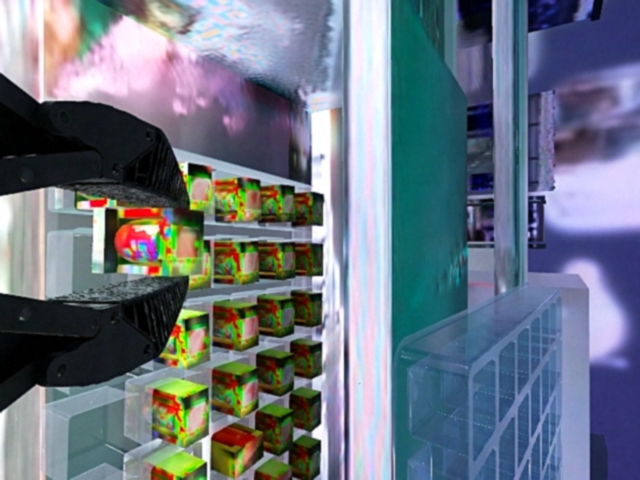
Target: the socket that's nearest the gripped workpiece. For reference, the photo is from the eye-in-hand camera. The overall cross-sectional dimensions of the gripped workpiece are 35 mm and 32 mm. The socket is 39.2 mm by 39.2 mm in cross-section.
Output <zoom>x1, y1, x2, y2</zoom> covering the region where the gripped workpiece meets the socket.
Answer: <zoom>0, 120, 240, 360</zoom>
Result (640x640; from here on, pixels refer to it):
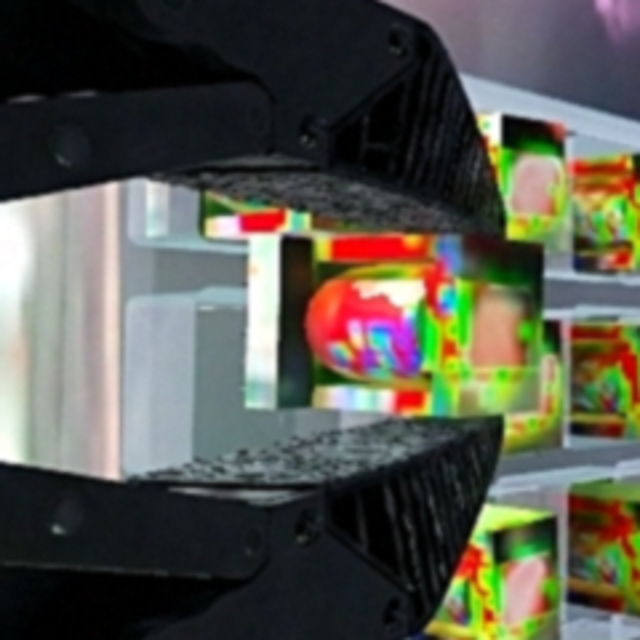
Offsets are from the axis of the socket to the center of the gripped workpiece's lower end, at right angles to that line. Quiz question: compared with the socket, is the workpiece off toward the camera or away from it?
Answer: Toward it
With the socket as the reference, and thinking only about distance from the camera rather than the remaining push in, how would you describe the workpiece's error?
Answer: Closer to the camera than the target
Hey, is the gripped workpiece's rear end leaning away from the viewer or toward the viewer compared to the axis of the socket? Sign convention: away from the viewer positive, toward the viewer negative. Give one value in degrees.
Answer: 4
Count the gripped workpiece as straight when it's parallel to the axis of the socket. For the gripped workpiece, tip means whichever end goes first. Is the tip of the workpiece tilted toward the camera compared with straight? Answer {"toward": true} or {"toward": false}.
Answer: {"toward": true}
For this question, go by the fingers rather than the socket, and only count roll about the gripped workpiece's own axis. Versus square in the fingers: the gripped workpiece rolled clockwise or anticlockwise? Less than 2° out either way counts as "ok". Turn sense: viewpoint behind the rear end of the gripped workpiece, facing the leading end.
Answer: ok
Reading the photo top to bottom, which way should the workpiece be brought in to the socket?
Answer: Toward the bottom
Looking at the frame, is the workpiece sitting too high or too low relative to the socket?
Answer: Too high
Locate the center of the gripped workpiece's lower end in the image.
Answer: [316, 323]
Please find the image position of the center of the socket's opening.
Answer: [296, 386]
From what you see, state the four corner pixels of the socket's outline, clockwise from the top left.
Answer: [196, 286], [385, 295], [381, 473], [191, 494]
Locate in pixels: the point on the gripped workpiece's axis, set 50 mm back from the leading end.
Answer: [494, 326]
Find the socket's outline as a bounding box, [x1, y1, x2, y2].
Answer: [191, 286, 385, 494]
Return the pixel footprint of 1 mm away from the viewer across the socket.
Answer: 4.7
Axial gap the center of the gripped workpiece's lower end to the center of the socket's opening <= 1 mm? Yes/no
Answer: no
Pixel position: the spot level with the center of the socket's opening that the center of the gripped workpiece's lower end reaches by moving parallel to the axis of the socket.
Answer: [288, 323]
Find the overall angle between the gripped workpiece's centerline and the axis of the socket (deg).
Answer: 4°
